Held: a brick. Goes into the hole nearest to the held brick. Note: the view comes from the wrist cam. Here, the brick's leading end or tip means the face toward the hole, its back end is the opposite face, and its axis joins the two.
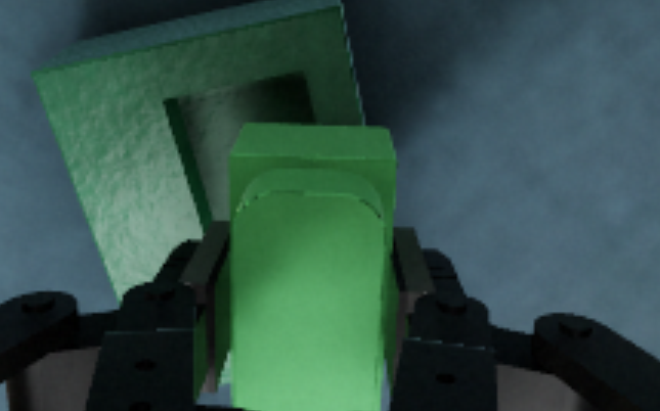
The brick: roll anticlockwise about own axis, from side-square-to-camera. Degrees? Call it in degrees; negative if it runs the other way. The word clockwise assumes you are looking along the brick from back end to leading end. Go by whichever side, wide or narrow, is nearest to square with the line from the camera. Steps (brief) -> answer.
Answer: Across its leading end, its midline runs from (243, 253) to (380, 259)
Square to the camera, that would run from (243, 251) to (380, 261)
So it's rolled about 2° anticlockwise
Answer: 2

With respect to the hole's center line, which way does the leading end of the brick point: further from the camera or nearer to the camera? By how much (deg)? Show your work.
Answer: If it were straight, the brick would be seen about 30° from end-on
It's seen about 26° from end-on
Its back end leans 30 - 26 = 4° nearer to the camera, so its leading end points further from the camera
Answer: Further, 4°

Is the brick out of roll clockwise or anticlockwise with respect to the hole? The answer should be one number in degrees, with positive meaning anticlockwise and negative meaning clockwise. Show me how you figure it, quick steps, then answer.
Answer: Across its leading end, its midline runs from (243, 253) to (380, 259)
Matched to the hole, that would run from (245, 268) to (379, 244)
So it's rolled about 14° clockwise
Answer: -14

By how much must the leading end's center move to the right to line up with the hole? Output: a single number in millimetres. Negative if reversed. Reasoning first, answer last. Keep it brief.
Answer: Leading end at (312, 256), hole at (265, 208)
Gap along the axis ≈ 18.9 mm
Pushed straight in, it lands at (313, 219)
Its miss has a component of 49.0 px to the right
Scale that way ≈ 3.88 px/mm
Offset = 49.0 / 3.88 = 12.6 mm
Answer: -12.6
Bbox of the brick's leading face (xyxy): [243, 122, 389, 375]
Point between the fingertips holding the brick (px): (310, 274)
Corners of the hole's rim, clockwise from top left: (161, 99), (304, 70), (357, 304), (232, 326)
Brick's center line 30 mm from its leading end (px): (307, 326)
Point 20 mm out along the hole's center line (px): (258, 246)
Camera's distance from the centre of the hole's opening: 18.0 cm
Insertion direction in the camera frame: [0.02, -0.39, 0.92]
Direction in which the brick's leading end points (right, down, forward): [0.04, -0.33, 0.94]
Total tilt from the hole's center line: 4°
